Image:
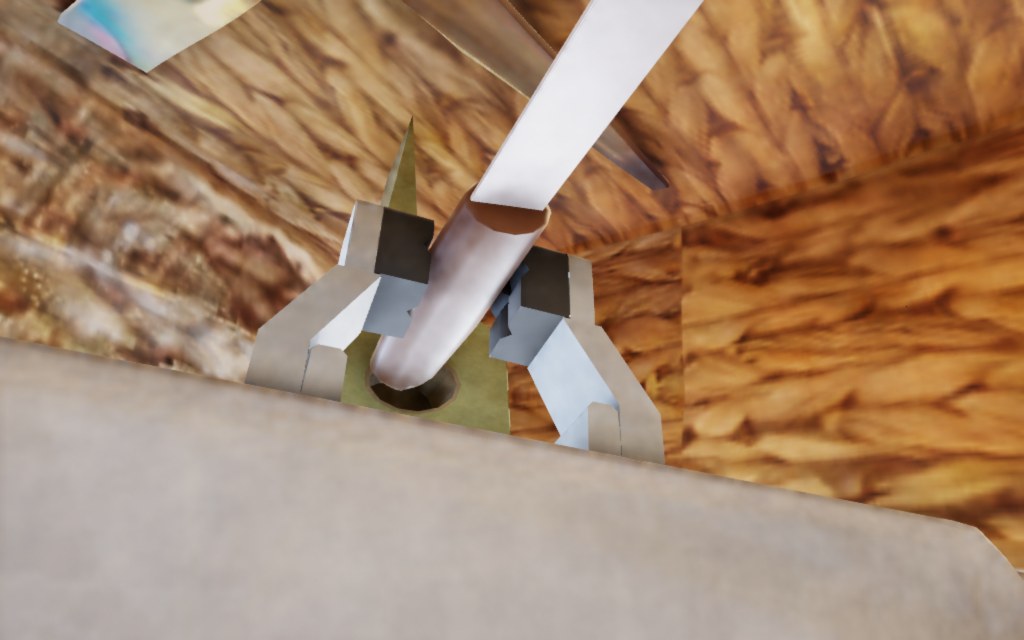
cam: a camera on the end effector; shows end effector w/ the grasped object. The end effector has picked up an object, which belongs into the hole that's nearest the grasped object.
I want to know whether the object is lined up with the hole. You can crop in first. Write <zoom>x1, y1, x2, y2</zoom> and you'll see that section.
<zoom>300, 260, 530, 490</zoom>
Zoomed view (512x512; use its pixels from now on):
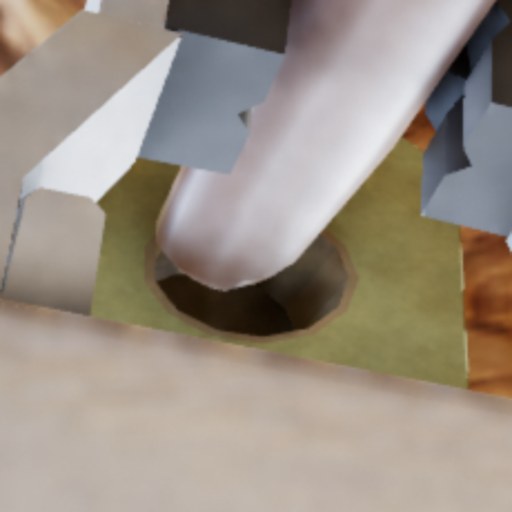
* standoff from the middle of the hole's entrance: 4.7 mm
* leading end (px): (223, 247)
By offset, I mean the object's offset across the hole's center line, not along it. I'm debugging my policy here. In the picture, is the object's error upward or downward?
Upward
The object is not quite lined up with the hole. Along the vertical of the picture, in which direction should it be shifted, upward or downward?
Downward
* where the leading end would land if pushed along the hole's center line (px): (214, 261)
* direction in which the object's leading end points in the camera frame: [-0.32, 0.36, 0.87]
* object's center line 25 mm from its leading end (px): (274, 170)
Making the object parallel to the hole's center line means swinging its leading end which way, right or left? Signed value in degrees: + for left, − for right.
1
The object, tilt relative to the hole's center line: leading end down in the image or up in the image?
up
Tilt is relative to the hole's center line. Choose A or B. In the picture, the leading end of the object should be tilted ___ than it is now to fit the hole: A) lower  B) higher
A
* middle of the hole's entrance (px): (253, 271)
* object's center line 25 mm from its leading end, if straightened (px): (280, 164)
